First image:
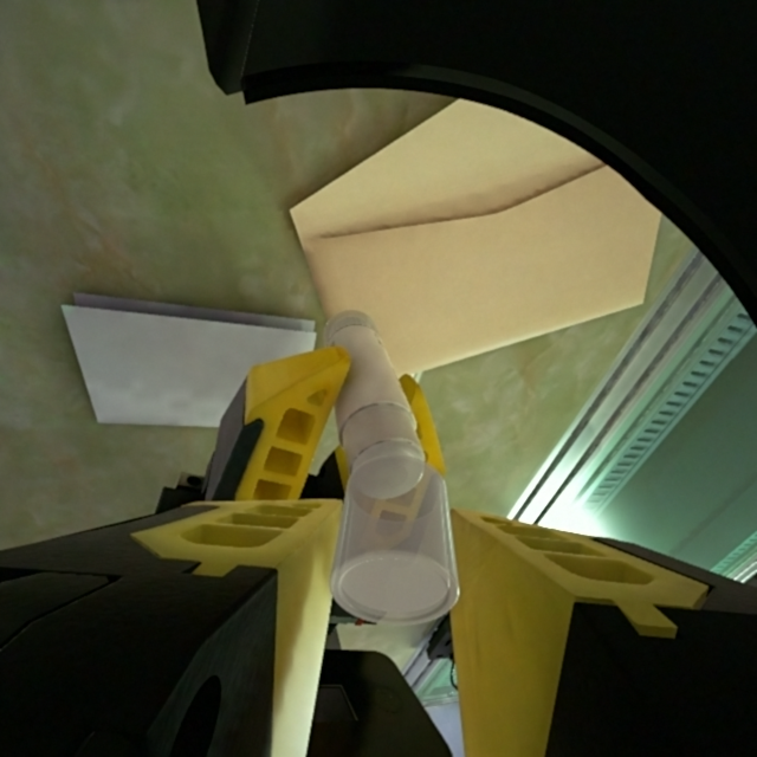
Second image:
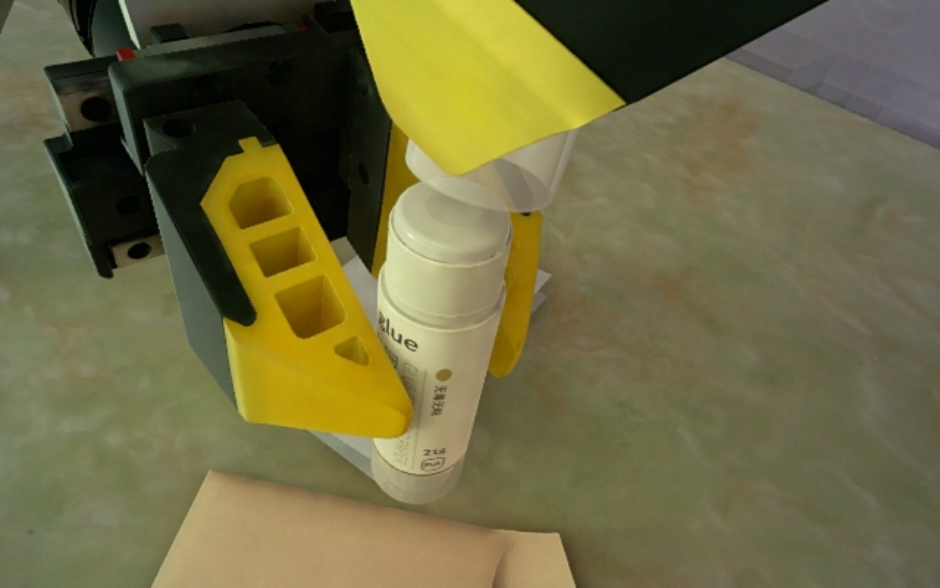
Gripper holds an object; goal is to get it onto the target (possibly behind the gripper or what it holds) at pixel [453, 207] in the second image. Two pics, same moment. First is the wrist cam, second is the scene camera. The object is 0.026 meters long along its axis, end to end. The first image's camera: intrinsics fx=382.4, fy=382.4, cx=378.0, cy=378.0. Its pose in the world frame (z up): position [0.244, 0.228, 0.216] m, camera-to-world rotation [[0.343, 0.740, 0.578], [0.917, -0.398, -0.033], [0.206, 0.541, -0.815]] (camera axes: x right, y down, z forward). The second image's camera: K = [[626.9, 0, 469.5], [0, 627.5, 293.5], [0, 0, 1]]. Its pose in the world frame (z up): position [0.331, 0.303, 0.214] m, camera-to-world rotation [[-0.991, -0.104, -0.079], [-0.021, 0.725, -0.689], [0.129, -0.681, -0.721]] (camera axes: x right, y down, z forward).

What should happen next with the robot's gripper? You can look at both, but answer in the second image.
Swing the object's tail end 6° to the left and 14° toward the viewer, pivoting on its leading end. Move the object 3.6 mm to the left. Then guide it straight on.
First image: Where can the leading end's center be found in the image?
[396, 490]
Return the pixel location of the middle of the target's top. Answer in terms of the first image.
[391, 477]
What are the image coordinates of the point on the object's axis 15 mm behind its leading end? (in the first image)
[394, 542]
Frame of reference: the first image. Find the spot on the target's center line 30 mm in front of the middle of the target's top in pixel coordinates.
[423, 582]
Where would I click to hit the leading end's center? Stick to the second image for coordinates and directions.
[480, 176]
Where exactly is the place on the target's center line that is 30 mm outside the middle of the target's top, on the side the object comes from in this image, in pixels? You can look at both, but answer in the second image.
[477, 41]
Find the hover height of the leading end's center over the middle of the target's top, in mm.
7.9 mm
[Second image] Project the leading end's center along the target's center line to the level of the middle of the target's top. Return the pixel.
[474, 213]
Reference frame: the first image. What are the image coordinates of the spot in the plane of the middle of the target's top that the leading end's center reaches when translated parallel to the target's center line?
[389, 468]
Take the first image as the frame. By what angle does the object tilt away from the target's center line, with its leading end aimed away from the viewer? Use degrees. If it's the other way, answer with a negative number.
6
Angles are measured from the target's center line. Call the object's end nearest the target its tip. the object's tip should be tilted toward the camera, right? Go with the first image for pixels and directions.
yes
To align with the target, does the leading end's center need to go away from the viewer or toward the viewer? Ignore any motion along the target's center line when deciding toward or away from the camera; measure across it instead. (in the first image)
away
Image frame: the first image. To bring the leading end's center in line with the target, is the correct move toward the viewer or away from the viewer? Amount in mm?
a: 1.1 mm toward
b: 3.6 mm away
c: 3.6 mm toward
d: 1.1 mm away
b
